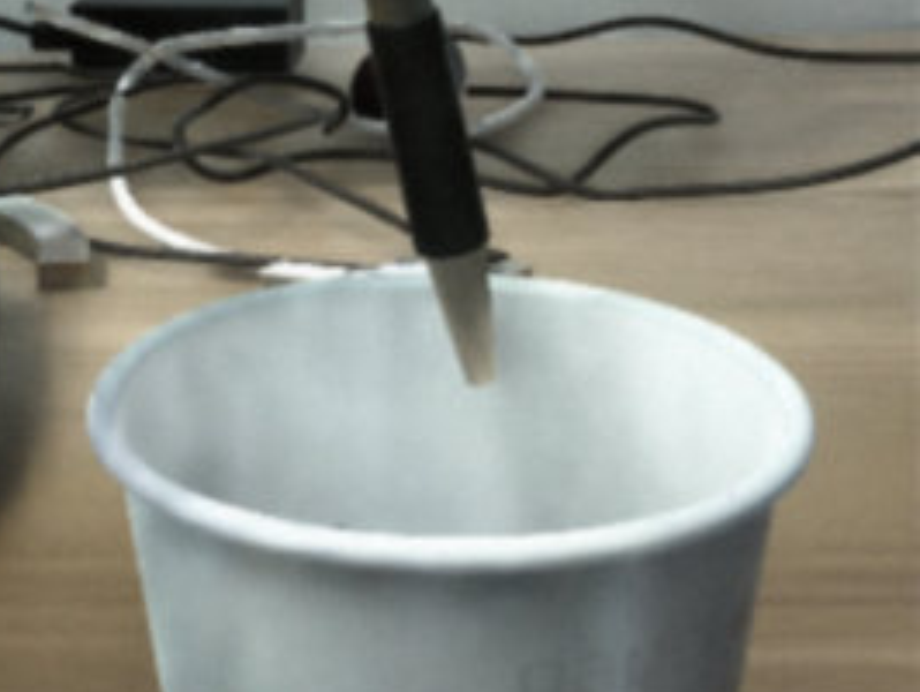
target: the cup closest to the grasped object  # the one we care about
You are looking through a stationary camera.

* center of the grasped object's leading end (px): [482, 379]
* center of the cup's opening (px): [439, 389]
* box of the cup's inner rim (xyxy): [112, 278, 784, 537]
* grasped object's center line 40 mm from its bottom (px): [416, 81]
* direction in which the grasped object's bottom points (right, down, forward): [0.26, 0.93, 0.26]
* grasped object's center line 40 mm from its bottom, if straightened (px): [483, 71]
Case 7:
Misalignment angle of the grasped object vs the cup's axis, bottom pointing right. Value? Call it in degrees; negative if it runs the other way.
12
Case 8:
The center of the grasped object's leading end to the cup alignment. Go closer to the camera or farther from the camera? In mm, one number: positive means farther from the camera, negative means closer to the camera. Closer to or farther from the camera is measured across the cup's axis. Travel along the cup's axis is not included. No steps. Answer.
-1.2
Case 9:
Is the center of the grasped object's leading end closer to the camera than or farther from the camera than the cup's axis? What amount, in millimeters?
farther, 1.2 mm
